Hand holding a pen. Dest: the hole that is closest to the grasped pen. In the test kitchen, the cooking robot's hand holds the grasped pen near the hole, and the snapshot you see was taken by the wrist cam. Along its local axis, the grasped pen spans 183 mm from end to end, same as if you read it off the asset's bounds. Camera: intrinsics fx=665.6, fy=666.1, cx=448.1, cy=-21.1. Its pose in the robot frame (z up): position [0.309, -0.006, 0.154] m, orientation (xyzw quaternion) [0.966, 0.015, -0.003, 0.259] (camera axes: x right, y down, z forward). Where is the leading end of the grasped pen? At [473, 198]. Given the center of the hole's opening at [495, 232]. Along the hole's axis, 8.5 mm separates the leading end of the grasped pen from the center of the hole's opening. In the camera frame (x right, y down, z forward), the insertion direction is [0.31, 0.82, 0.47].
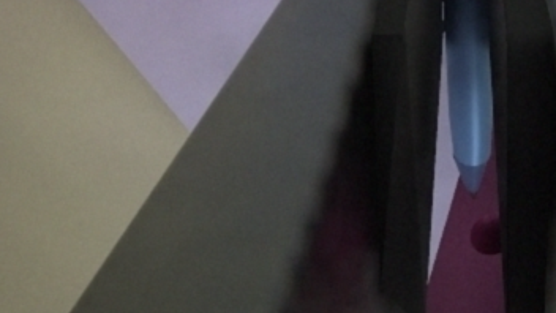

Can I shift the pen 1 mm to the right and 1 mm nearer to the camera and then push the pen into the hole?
No. Tilt the pen's tail end 16° to the left, pivoting on its leading end. Then make that move, and guide it straight in.
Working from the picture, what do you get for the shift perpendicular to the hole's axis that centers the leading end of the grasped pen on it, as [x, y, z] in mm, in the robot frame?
[1.2, 0.4, 0.4]
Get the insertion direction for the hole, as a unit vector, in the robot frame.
[0.34, -0.94, 0.00]
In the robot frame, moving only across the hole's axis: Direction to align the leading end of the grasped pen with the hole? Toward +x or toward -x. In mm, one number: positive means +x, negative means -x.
+1
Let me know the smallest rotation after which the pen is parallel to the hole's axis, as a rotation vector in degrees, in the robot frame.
[6, 2, 15]
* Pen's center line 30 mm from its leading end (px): [465, 37]
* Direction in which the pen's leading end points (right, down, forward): [0.06, 0.91, 0.41]
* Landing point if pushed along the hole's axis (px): [488, 231]
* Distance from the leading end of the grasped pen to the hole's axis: 1 mm
